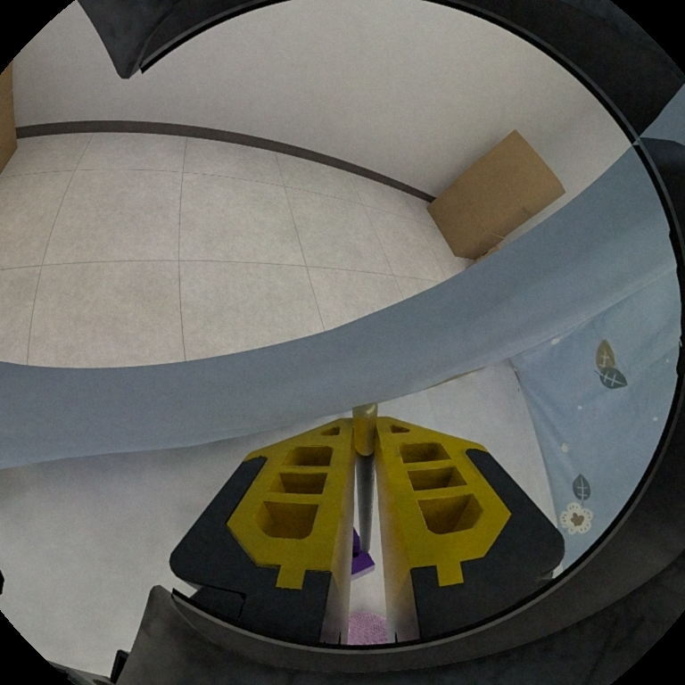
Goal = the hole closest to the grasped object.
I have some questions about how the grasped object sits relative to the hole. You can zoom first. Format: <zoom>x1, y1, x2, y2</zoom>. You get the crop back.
<zoom>310, 480, 410, 580</zoom>
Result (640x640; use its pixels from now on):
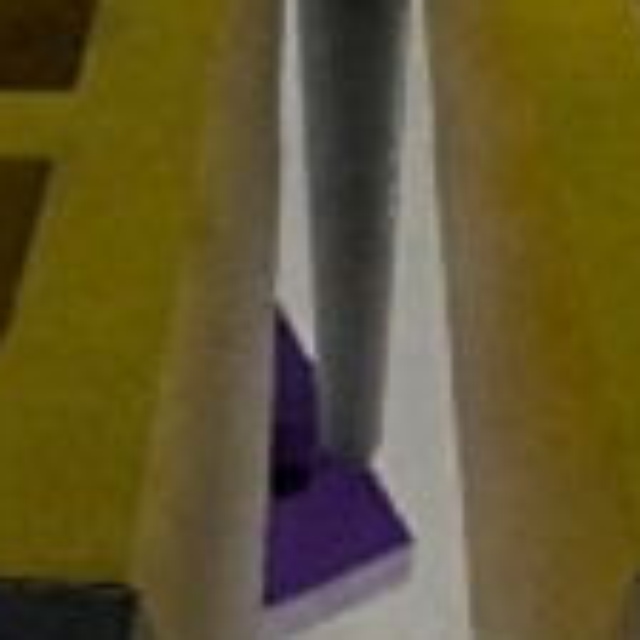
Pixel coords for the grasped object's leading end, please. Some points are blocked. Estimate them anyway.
(351, 440)
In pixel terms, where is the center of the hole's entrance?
(278, 459)
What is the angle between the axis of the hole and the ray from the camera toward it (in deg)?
11
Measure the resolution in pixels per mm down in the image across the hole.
7.8
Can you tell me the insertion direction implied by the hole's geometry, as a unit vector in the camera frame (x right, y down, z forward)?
[0.07, 0.78, 0.63]
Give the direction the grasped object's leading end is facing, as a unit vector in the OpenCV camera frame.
[0.06, 0.79, 0.61]
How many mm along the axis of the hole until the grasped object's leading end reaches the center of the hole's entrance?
Hard to tell when looking along the axis: roughly 0 to 19 mm. A side view would settle it.
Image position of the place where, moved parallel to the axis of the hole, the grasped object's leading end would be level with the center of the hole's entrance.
(351, 446)
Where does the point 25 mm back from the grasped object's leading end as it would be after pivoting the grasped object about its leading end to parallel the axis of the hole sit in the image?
(349, 395)
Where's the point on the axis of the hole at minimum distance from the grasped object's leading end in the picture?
(277, 453)
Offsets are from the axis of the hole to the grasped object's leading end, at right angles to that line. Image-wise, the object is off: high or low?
High
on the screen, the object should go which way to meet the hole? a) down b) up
a
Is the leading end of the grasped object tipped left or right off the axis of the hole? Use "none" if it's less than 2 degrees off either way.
none
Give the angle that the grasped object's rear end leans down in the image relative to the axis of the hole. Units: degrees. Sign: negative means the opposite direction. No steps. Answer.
-1
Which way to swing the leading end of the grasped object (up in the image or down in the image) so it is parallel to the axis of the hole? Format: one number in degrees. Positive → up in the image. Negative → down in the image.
1
